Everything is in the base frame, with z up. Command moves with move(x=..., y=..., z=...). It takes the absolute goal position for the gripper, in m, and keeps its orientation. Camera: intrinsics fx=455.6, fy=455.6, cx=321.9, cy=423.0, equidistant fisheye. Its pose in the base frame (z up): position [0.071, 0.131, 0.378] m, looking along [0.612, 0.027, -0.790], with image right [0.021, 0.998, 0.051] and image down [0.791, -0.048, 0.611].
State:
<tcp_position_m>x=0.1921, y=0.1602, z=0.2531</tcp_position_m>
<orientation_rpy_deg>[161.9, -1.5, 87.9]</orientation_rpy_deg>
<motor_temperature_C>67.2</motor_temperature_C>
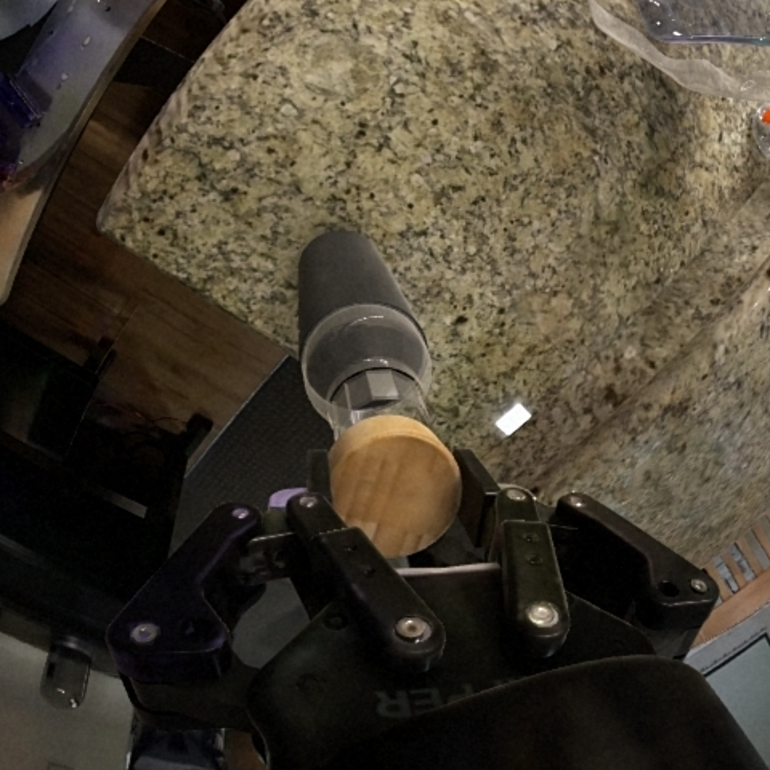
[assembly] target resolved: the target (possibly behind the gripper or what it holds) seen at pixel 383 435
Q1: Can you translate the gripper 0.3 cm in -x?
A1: move(x=0.1891, y=0.1602, z=0.2531)
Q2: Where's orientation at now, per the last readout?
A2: [161.9, -1.5, 87.9]
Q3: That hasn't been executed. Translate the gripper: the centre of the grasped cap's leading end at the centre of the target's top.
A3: move(x=0.1917, y=0.1630, z=0.2293)
